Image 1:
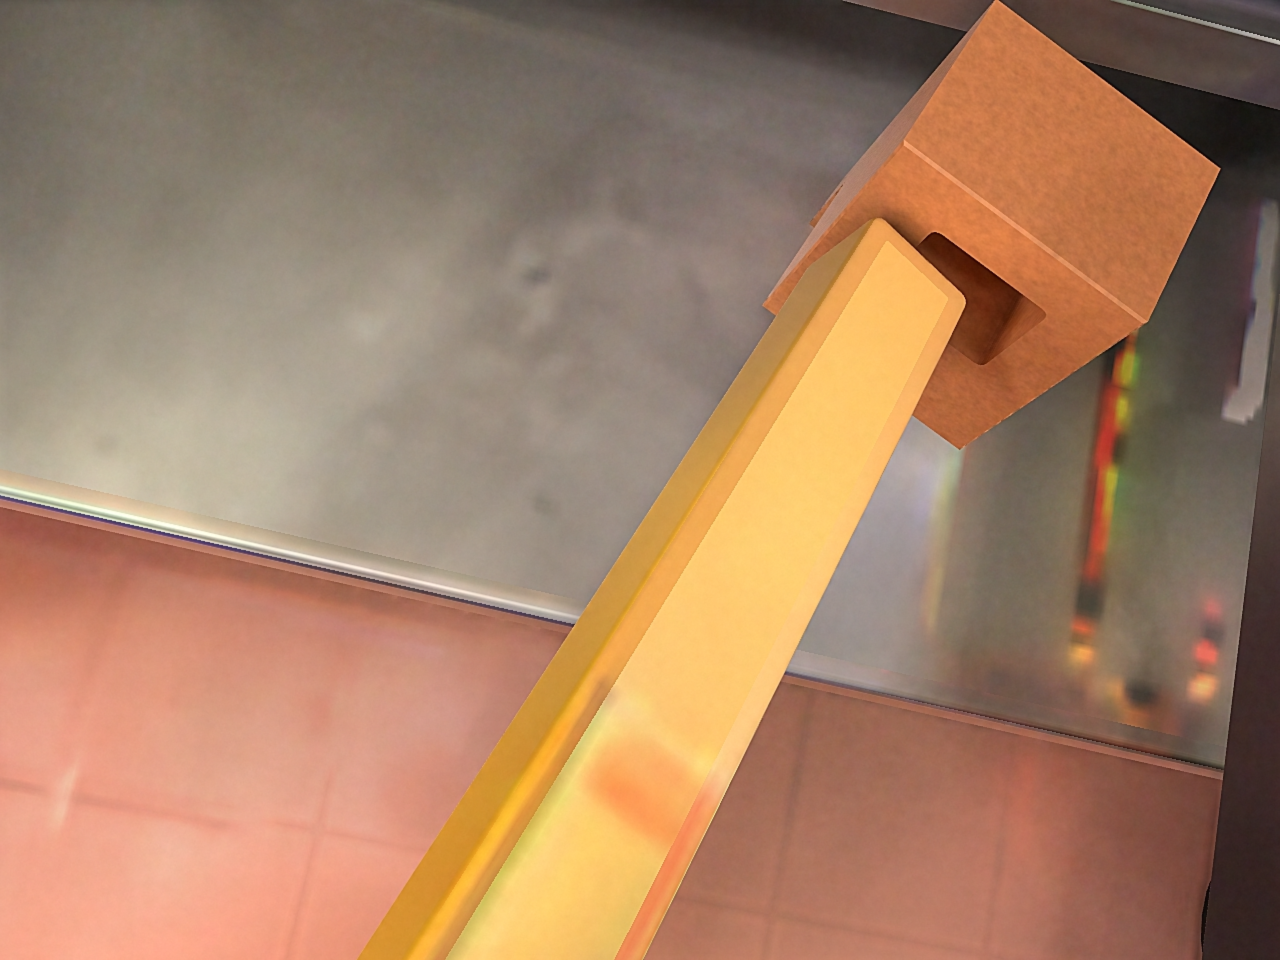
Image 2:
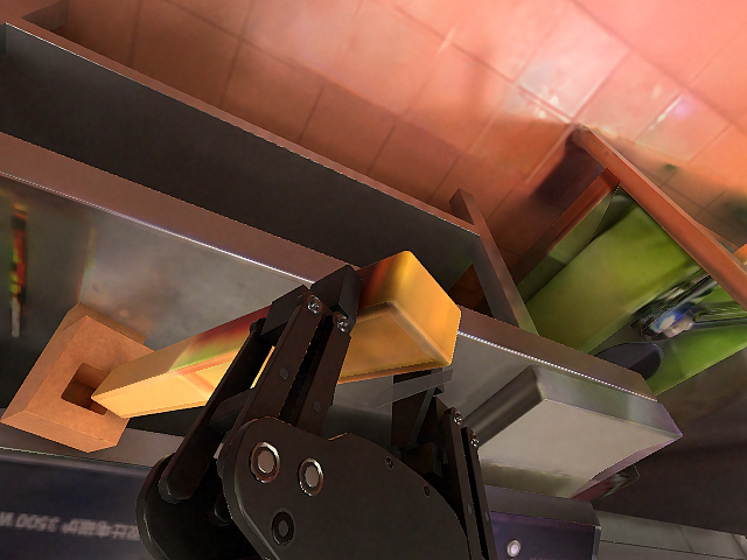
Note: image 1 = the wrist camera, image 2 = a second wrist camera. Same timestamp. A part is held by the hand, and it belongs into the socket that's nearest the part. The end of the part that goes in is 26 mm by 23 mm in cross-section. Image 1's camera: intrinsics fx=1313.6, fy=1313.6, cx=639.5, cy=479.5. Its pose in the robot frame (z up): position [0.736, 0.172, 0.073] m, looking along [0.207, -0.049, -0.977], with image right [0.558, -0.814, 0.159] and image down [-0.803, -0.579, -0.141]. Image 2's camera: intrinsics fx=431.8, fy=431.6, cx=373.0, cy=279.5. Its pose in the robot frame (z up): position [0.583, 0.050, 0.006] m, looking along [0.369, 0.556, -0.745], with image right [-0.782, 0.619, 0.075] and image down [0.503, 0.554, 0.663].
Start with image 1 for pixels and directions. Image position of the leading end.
(888, 279)
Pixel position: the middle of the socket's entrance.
(958, 301)
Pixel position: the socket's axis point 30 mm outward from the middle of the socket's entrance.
(895, 411)
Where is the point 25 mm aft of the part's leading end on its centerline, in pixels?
(838, 366)
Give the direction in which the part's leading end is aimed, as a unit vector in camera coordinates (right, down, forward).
[0.46, -0.72, 0.51]
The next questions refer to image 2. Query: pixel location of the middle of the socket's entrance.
(93, 388)
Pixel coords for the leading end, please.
(118, 393)
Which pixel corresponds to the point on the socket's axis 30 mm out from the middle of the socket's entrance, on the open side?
(114, 379)
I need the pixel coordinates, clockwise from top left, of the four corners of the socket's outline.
(82, 361), (123, 380), (103, 416), (59, 398)
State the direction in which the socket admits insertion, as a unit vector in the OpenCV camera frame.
[-0.78, 0.32, 0.55]
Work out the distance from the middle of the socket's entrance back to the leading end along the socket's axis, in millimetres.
3.7
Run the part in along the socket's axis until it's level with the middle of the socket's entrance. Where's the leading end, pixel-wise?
(116, 394)
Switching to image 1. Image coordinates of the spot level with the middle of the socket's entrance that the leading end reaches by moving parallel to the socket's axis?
(895, 266)
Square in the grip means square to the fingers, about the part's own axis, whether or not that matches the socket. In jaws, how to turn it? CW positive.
-3°
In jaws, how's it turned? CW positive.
+3°
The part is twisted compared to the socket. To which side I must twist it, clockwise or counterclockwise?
Counterclockwise
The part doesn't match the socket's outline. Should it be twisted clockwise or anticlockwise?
anticlockwise
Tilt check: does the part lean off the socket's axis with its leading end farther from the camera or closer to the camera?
Farther
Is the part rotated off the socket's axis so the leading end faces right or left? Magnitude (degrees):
2° left
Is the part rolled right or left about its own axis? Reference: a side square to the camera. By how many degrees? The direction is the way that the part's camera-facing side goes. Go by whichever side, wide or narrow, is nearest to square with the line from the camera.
19° right
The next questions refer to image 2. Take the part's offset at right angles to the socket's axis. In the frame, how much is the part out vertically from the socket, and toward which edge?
8.5 mm, toward the bottom edge
